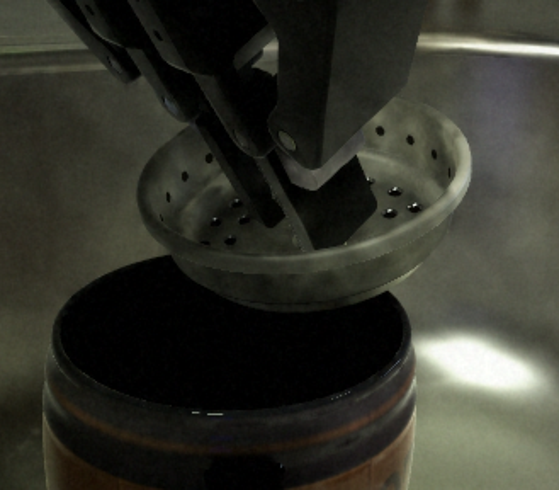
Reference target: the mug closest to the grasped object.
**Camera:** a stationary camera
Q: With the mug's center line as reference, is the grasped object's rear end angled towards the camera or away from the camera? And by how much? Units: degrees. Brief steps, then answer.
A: If it were straight, the grasped object would be seen about 68° from end-on
It's seen about 55° from end-on
Its rear end leans 68 - 55 = 13° towards the camera, so its lower end points away from the camera
Answer: Towards, 13°
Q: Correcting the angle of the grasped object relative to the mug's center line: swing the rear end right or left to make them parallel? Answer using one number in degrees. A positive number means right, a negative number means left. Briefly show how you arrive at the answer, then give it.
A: Lower end at (312, 239)
10 mm back along its center line: (308, 207)
If it were straight, that would be at (314, 203)
The difference has a component of 6.2 px left
At about 3.89 px/mm, that's 6.2 / 3.89 = 1.6 mm
Its rear end leans asin(1.6 / 10) = 9° that way, so its lower end points right
Answer: 9
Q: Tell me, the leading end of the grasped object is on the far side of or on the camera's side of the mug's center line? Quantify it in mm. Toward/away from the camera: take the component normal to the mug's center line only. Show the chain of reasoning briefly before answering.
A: Lower end at (312, 239), mug at (234, 316)
Gap along the axis ≈ 10.2 mm
Pushed straight in, it lands at (310, 275)
Its miss has a component of 43.6 px away from the camera
Scale that way ≈ 1.71 px/mm
Offset = 43.6 / 1.71 = 25.5 mm
Answer: Far side, 25.5 mm
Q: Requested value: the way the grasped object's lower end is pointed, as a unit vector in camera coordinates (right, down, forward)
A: [0.11, 0.81, 0.57]
